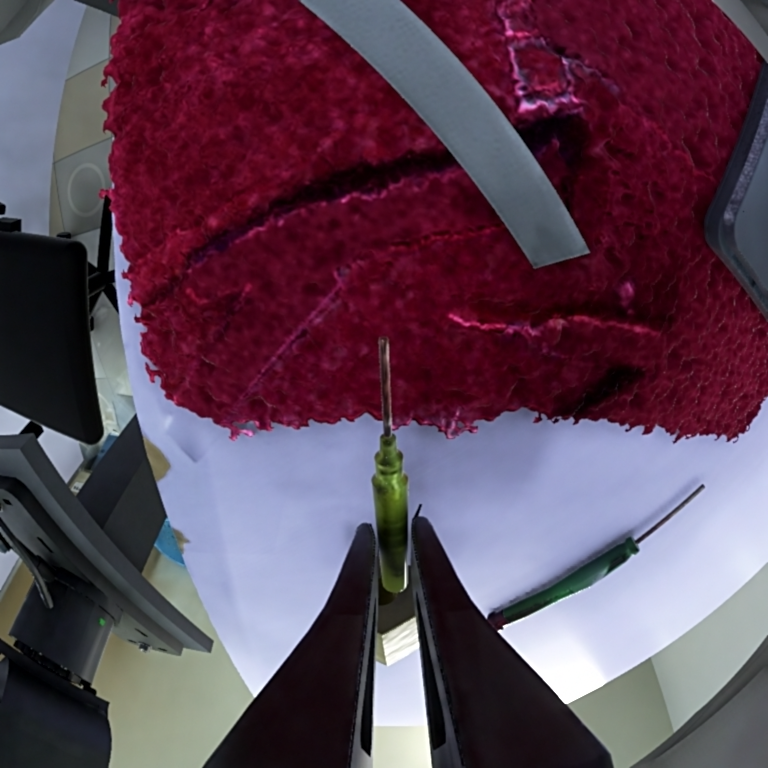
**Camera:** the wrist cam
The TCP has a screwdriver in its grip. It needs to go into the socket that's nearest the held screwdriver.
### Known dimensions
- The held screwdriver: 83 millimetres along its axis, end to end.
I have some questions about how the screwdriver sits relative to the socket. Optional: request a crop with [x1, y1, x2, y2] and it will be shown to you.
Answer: [330, 510, 450, 630]
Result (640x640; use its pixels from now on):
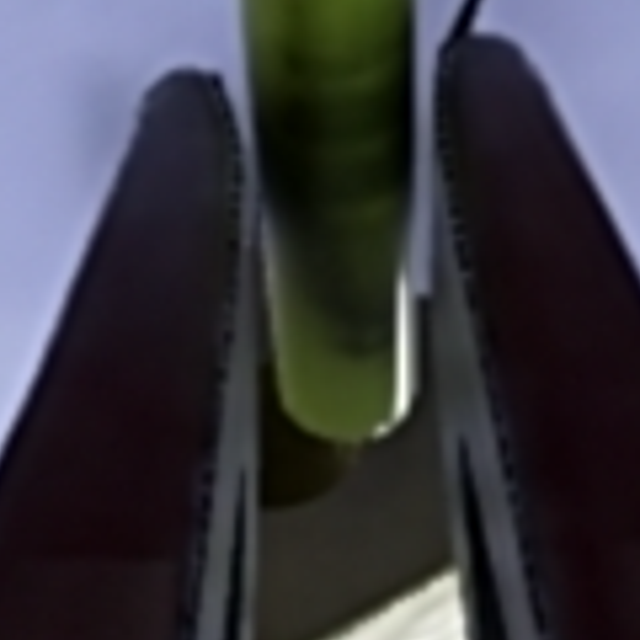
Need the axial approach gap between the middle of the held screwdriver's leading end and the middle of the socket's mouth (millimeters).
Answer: 13.3
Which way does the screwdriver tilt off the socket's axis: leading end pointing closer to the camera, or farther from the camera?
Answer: closer
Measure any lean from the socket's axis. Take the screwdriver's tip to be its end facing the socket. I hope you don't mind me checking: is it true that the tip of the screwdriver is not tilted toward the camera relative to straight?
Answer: No
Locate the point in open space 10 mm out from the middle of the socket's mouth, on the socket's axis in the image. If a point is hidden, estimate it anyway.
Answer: (262, 366)
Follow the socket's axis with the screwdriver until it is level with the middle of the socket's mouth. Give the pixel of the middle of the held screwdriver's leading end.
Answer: (353, 480)
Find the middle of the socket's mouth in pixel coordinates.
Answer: (271, 436)
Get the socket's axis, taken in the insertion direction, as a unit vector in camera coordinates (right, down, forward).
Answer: [0.05, 0.85, 0.52]
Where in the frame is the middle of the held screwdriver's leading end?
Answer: (347, 389)
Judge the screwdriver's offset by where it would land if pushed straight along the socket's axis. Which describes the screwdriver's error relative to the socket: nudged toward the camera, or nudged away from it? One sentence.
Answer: It's nudged toward the camera.
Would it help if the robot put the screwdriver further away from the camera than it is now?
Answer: Yes
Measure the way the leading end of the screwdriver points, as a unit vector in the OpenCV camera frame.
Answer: [0.05, 0.88, 0.48]
